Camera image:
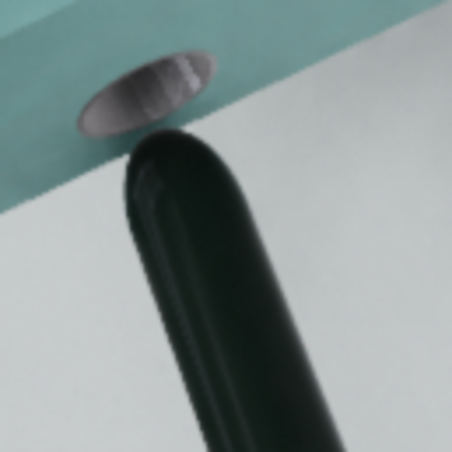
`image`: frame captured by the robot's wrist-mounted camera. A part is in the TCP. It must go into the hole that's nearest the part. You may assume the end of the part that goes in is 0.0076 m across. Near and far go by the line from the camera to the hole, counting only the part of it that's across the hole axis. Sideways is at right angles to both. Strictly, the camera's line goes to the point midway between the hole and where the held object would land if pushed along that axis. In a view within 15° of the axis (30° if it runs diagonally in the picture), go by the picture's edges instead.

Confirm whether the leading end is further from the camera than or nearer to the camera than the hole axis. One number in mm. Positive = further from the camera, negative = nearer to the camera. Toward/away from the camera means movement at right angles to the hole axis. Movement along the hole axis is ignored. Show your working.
Leading end at (156, 132), hole at (147, 95)
Gap along the axis ≈ 0.6 mm
Pushed straight in, it lands at (152, 124)
Its miss has a component of 28.3 px further from the camera
Scale that way ≈ 5.67 px/mm
Offset = 28.3 / 5.67 = 5.0 mm
=> 5.0
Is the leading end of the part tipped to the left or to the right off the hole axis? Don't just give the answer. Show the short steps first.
Leading end at (156, 132)
10 mm back along its center line: (209, 272)
If it were straight, that would be at (232, 268)
The difference has a component of 22.1 px to the left
At about 16.3 px/mm, that's 22.1 / 16.3 = 1.4 mm
Its tail end leans asin(1.4 / 10) = 8° that way, so its leading end points to the right
=> right
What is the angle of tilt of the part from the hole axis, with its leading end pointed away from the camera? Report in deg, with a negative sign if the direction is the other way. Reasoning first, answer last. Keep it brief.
If it were straight, the part would be seen about 70° from end-on
It's seen about 65° from end-on
Its tail end leans 70 - 65 = 5° nearer to the camera, so its leading end points further from the camera
=> 5
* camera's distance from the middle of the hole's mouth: 12.6 cm
